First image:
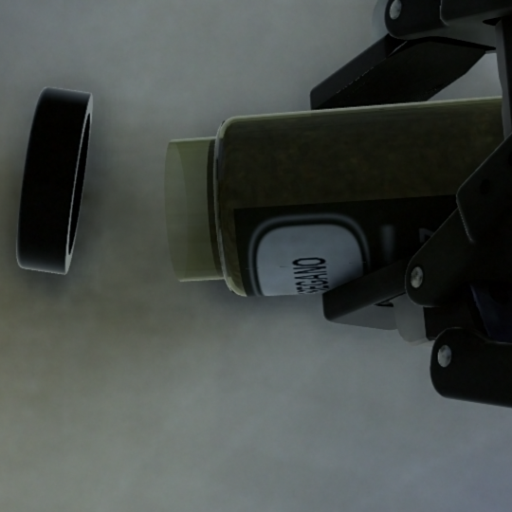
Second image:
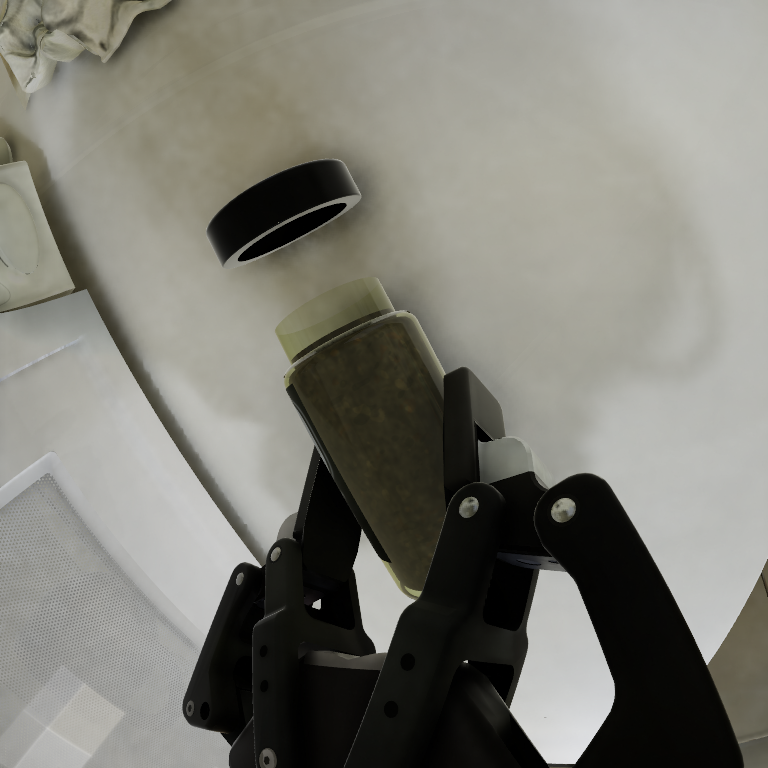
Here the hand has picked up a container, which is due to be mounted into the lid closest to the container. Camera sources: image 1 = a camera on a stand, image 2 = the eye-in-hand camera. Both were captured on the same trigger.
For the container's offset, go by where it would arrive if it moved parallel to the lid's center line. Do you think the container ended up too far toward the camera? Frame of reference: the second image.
No
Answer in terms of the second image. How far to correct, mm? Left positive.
-0.9 mm
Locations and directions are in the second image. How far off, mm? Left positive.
0.9 mm
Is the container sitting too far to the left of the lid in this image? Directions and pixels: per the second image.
Yes
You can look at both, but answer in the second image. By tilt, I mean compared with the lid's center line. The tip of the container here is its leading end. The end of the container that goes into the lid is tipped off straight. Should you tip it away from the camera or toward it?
toward
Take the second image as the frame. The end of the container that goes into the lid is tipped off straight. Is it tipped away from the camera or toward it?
away
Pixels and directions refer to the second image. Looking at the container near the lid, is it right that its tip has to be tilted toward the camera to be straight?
Yes
